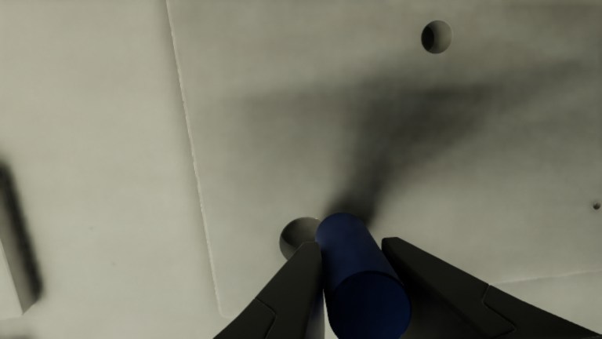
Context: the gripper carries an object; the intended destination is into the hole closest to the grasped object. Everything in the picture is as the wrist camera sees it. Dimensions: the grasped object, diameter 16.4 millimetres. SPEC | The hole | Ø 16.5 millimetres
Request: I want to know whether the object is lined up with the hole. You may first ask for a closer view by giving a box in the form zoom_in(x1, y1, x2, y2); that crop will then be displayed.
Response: zoom_in(230, 119, 450, 339)
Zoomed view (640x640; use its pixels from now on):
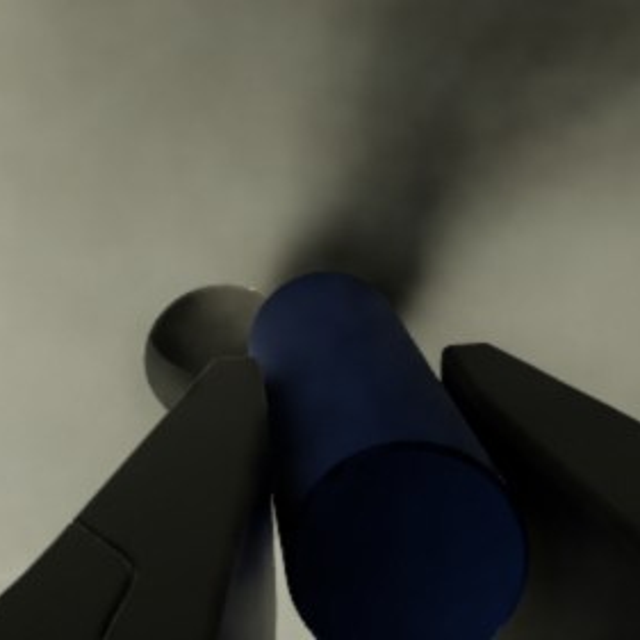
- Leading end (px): (325, 346)
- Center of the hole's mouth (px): (222, 357)
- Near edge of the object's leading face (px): (304, 273)
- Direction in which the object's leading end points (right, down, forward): [-0.02, -0.13, 0.99]
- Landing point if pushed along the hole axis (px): (318, 328)
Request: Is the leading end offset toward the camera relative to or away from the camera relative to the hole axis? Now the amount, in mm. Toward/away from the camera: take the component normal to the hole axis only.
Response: 0.1 mm toward
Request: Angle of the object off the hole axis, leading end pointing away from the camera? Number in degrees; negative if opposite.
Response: 8
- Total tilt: 8°
